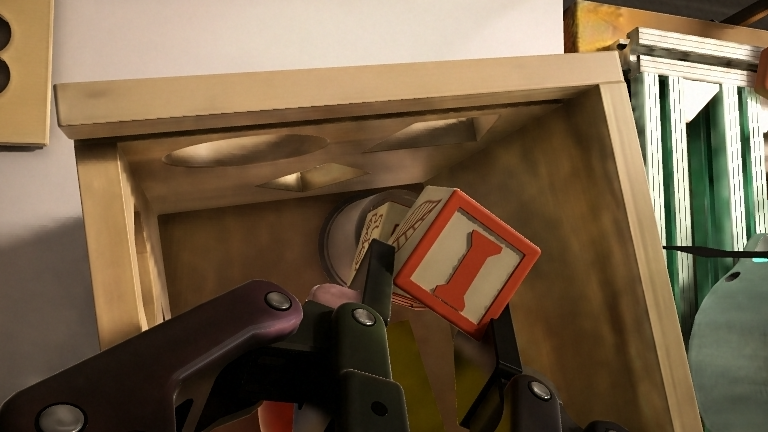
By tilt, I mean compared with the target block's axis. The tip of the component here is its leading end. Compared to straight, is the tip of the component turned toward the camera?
No
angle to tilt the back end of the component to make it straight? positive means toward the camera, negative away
-8°
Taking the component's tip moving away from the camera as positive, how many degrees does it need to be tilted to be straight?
-8°
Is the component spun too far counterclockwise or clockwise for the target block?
Clockwise
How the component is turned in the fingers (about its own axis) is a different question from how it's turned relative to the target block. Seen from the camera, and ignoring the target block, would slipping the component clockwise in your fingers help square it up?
No
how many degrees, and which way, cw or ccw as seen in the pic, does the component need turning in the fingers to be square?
12° ccw
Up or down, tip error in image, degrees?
Up 11°
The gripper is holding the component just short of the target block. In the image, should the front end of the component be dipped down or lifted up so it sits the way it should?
down
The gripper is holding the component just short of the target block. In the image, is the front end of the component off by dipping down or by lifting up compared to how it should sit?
up
